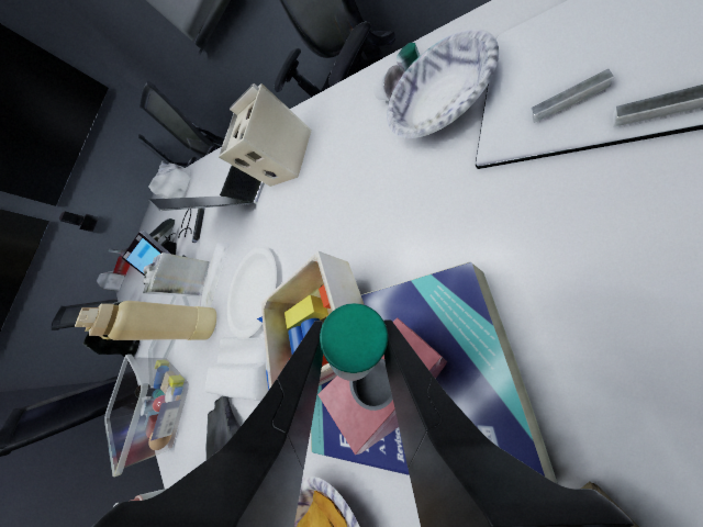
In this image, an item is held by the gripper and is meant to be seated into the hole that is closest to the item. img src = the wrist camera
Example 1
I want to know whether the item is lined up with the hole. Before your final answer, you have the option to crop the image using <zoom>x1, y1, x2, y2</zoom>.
<zoom>270, 290, 420, 440</zoom>
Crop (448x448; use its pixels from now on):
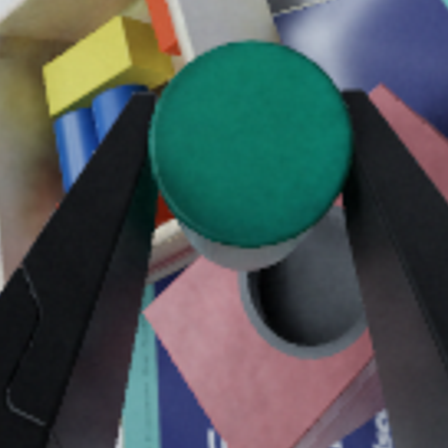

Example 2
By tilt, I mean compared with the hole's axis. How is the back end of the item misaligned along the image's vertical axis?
Tilted down

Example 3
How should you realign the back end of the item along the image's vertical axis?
Tilt it up

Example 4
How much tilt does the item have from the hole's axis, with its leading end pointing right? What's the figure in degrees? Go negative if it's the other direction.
-12

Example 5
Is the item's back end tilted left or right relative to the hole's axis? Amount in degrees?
12° right

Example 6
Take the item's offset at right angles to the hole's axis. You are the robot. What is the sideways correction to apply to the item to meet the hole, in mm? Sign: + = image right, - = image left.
+9 mm

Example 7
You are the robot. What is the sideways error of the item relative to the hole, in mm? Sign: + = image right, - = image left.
-9 mm

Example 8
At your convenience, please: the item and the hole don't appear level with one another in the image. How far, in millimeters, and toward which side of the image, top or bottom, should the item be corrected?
Toward the bottom, 9 mm
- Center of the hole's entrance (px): [308, 273]
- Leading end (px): [245, 195]
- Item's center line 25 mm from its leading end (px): [245, 172]
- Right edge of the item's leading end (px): [313, 193]

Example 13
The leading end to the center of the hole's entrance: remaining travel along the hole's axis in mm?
Unclear from nearly end-on: about 34 to 54 mm. A look from the side would settle it.
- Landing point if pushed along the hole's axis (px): [274, 236]
